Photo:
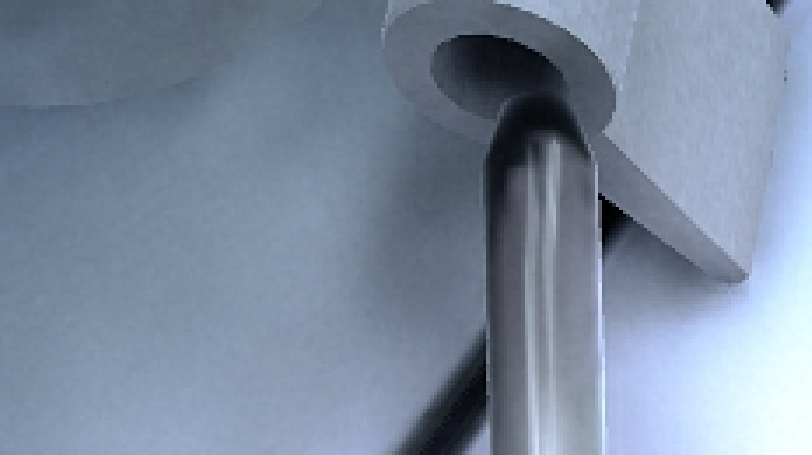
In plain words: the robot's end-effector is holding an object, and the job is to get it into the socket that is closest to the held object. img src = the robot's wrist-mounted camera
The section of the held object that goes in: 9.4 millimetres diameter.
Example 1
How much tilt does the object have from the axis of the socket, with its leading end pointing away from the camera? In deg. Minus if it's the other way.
-7
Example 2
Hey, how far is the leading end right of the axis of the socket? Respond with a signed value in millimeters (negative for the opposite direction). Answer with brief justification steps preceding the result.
Leading end at (537, 107), socket at (499, 82)
Gap along the axis ≈ 1.5 mm
Pushed straight in, it lands at (540, 90)
Its miss has a component of 41.9 px right
Scale that way ≈ 12.36 px/mm
Offset = 41.9 / 12.36 = 3.4 mm
=> 3.4
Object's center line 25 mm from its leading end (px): (547, 413)
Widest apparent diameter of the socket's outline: 146 px
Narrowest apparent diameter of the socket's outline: 83 px
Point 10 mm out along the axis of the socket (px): (476, 194)
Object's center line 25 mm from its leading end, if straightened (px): (478, 396)
